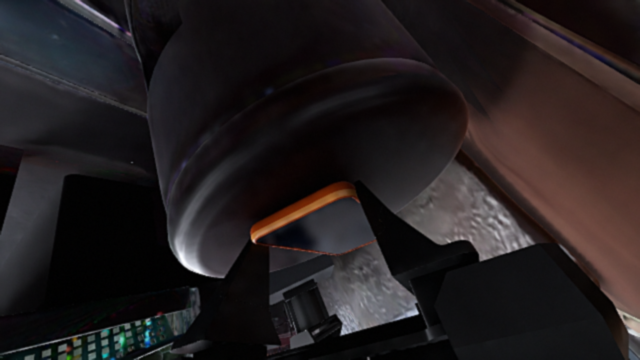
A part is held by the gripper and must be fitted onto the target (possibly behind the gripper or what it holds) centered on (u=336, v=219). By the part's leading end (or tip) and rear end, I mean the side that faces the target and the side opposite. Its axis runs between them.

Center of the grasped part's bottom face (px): (338, 224)
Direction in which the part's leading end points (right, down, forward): [-0.28, -0.83, 0.48]
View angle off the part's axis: 73.2°
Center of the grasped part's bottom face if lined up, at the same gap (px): (341, 228)
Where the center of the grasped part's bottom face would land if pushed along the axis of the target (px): (333, 214)
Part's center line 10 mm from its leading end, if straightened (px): (343, 233)
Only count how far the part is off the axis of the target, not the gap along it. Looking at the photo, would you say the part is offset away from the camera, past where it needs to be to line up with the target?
No
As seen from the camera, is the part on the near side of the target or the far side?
near
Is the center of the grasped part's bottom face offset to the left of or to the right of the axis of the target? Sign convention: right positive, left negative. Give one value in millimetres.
-1
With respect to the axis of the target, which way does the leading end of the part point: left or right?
Right
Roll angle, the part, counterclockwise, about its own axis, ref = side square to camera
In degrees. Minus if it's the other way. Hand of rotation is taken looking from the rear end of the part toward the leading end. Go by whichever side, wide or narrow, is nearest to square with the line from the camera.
17.3
